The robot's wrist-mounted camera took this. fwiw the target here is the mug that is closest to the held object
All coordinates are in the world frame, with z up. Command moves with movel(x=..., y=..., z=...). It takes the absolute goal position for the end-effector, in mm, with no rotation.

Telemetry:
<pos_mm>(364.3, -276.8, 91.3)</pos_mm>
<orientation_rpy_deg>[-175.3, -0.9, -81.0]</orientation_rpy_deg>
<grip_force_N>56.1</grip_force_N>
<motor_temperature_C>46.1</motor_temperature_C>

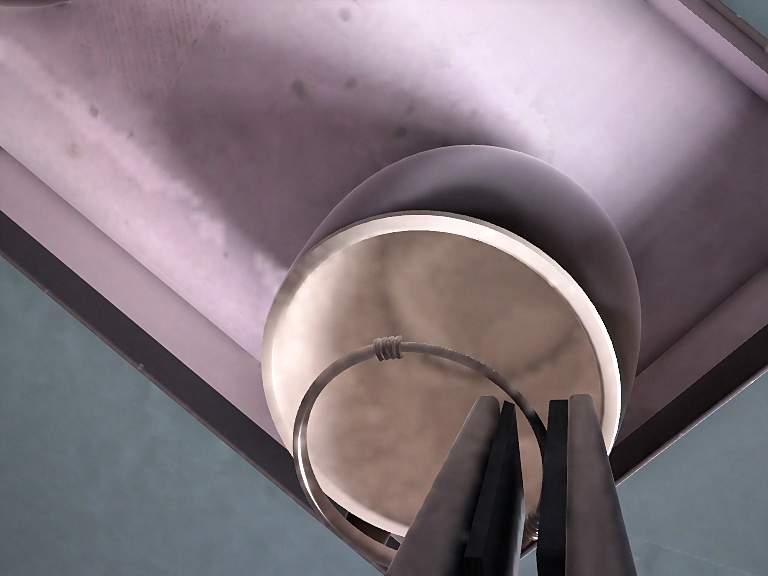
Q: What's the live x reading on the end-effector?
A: 364.3 mm
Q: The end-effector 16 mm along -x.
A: movel(x=348.3, y=-276.8, z=91.3)
